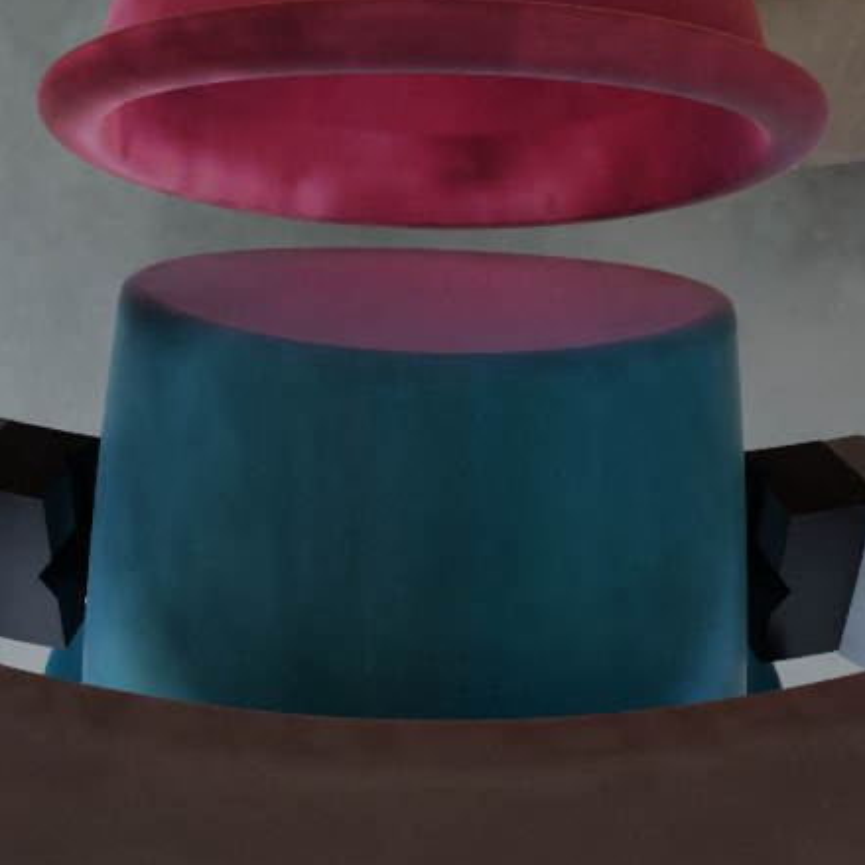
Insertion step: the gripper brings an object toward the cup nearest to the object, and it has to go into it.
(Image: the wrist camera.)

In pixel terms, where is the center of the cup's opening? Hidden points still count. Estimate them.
(431, 177)
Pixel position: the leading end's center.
(428, 284)
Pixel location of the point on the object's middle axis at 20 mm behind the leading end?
(421, 480)
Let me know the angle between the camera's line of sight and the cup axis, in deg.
79
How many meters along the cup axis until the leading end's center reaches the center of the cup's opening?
0.0094 m
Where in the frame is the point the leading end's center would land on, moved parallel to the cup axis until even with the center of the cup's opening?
(430, 187)
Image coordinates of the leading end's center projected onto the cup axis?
(429, 280)
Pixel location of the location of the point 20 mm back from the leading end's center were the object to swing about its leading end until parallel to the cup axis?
(424, 493)
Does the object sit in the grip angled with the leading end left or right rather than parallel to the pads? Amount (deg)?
0°
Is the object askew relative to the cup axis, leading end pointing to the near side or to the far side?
near side
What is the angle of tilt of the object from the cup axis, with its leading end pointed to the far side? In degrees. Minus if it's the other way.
-14
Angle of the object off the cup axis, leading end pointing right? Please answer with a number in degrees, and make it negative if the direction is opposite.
1
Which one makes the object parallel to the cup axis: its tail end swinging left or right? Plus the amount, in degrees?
1° right
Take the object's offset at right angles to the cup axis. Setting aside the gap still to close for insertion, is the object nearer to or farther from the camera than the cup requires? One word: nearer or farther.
farther
